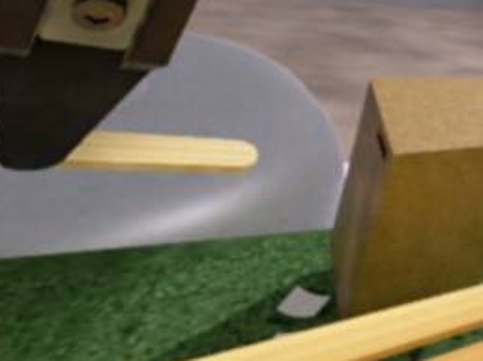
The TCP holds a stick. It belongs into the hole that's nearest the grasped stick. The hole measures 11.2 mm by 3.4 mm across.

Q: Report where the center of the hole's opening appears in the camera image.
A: (381, 143)
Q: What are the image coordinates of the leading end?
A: (256, 156)
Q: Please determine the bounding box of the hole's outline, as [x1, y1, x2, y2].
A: [376, 124, 387, 163]
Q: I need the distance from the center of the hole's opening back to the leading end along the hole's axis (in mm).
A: 26.6 mm
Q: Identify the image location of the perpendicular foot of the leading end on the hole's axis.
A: (257, 152)
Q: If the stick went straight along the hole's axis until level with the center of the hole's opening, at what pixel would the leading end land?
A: (379, 146)
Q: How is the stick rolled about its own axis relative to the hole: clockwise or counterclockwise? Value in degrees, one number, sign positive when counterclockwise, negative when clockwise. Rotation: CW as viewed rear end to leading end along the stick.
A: +3
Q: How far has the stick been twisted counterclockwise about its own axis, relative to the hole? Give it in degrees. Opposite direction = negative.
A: +3
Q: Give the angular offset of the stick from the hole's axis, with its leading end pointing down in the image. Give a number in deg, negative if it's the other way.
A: +8
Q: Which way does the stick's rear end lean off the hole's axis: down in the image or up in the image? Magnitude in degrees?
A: up, 8°
